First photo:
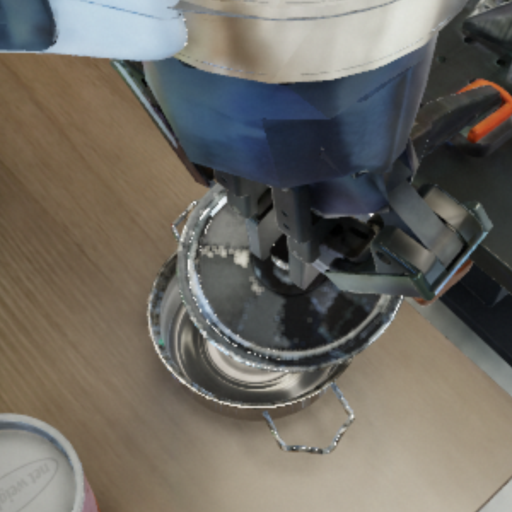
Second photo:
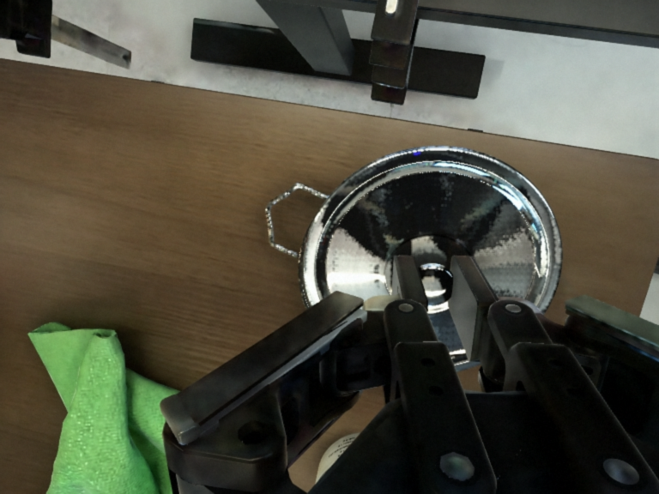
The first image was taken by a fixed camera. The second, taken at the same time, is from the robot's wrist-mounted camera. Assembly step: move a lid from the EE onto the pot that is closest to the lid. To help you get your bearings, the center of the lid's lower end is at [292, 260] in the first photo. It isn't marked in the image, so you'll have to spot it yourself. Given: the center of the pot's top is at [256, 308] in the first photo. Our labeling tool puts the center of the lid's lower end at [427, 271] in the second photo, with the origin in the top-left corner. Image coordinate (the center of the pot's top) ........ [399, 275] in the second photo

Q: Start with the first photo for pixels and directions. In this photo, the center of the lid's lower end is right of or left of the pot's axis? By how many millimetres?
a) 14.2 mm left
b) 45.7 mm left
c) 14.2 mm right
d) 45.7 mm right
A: c
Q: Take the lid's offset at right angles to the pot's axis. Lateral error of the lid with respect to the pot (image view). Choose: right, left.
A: Right
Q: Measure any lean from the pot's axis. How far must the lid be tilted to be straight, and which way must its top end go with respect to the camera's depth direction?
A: 12 degrees, top end away from the camera
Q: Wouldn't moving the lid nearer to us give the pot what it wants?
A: Yes
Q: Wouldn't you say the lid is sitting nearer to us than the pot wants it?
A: No
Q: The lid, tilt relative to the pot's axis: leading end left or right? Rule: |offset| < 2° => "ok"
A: Right
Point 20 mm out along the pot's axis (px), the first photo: [257, 285]
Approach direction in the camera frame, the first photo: [-0.05, 0.53, 0.85]
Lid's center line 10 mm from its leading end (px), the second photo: [431, 283]
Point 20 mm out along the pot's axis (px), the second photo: [401, 286]
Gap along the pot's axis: 36.3 mm
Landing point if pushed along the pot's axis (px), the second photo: [420, 253]
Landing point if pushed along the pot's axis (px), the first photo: [287, 304]
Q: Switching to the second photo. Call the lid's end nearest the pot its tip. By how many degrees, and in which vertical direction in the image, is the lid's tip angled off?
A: 13° up
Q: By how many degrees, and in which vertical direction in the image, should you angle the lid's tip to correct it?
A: 13° down
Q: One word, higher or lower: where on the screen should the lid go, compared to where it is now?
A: lower
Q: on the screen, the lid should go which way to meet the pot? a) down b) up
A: a
